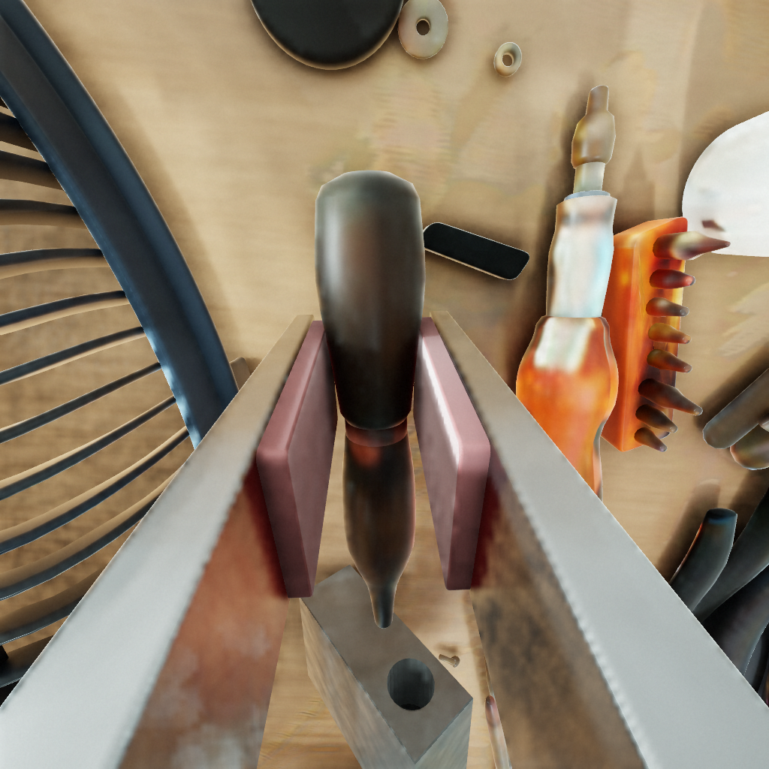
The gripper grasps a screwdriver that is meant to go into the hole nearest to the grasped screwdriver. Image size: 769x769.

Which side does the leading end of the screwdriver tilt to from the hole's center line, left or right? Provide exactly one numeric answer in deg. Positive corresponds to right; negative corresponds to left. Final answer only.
1

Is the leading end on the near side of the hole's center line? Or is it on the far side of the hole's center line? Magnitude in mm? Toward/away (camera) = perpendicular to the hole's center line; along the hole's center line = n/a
3.3 mm to the near side

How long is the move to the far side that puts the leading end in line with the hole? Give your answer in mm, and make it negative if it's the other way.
3.3

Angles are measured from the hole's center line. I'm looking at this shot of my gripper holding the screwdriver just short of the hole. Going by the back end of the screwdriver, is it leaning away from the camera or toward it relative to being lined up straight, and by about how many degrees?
Toward the camera, 2°

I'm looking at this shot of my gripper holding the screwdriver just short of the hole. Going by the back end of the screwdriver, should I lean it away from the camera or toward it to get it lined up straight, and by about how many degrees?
Away from the camera, 2°
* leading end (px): (383, 622)
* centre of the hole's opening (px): (410, 682)
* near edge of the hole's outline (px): (411, 710)
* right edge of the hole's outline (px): (434, 683)
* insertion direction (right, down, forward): [0.01, 0.94, 0.33]
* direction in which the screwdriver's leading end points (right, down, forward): [0.02, 0.93, 0.36]
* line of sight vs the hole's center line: 32°

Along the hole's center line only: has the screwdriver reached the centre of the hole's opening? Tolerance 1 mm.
no
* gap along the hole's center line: 28.7 mm
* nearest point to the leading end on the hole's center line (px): (411, 611)
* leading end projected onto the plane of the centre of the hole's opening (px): (385, 694)
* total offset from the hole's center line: 8.3 mm
